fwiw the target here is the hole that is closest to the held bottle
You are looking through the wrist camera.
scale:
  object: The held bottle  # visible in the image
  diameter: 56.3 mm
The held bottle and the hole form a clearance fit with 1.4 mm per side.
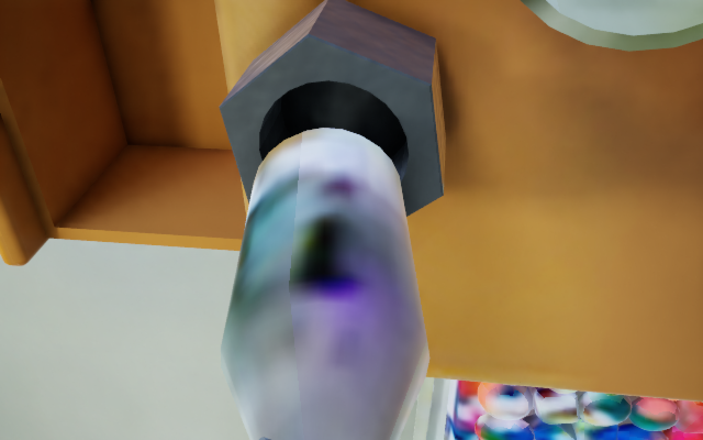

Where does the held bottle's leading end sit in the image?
(327, 186)

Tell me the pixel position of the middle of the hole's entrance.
(332, 152)

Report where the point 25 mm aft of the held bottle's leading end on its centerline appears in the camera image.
(327, 222)

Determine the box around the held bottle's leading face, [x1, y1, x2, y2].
[261, 126, 393, 239]

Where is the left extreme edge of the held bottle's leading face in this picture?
(262, 169)

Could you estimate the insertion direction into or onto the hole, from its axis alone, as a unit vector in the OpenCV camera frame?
[0.14, -0.57, 0.81]

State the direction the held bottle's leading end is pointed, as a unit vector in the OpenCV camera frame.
[-0.02, -0.56, 0.83]

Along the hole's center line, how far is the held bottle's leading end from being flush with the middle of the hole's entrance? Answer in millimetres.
8 mm

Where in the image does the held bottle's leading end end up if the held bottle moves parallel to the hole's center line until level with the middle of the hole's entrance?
(331, 175)

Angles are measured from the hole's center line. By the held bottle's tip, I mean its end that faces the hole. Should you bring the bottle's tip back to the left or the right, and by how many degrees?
The right, 9°

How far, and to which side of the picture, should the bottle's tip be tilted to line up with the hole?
9° to the right

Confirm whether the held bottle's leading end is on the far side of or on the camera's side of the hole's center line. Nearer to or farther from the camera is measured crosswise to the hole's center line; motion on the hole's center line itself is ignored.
far side

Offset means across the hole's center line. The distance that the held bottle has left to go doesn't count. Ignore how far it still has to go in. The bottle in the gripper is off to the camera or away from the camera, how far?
Away from the camera, 10 mm.

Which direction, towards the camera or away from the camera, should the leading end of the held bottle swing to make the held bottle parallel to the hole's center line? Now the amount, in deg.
towards, 3°

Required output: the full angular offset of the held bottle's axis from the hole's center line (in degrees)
9°
